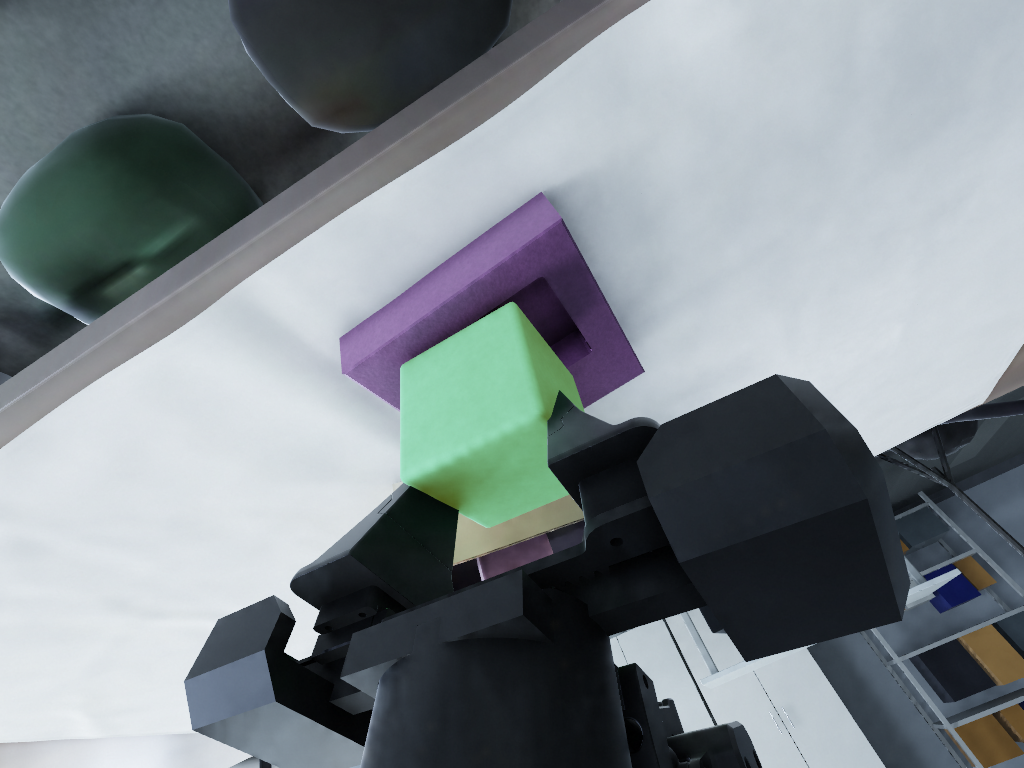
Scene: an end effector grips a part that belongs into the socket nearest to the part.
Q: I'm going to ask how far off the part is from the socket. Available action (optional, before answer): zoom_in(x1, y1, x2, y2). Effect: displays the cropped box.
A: zoom_in(240, 120, 710, 590)
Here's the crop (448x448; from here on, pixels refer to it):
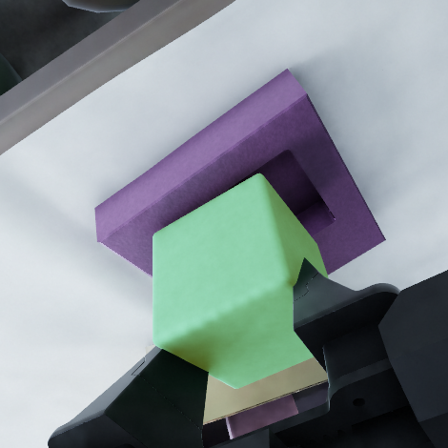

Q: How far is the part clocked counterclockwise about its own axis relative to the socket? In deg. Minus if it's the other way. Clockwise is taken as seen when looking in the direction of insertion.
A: 1

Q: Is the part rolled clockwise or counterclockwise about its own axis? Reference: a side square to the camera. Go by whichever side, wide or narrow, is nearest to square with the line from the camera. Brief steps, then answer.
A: Across its leading end, its midline runs from (190, 264) to (291, 210)
Square to the camera, that would run from (179, 249) to (298, 228)
So it's rolled about 26° counterclockwise
Answer: Counterclockwise

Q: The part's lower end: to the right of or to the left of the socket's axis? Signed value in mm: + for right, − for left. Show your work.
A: Leading end at (239, 238), socket at (264, 221)
Gap along the axis ≈ 7.7 mm
Pushed straight in, it lands at (235, 228)
Its miss has a component of 29.6 px left
Scale that way ≈ 1.97 px/mm
Offset = 29.6 / 1.97 = 15.0 mm
Answer: -15.0

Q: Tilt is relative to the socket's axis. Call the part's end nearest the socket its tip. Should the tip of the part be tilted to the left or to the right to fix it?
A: The tip should be tilted to the left.
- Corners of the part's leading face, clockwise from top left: (151, 233), (260, 170), (317, 243), (222, 290)
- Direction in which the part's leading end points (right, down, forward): [-0.16, -0.74, 0.66]
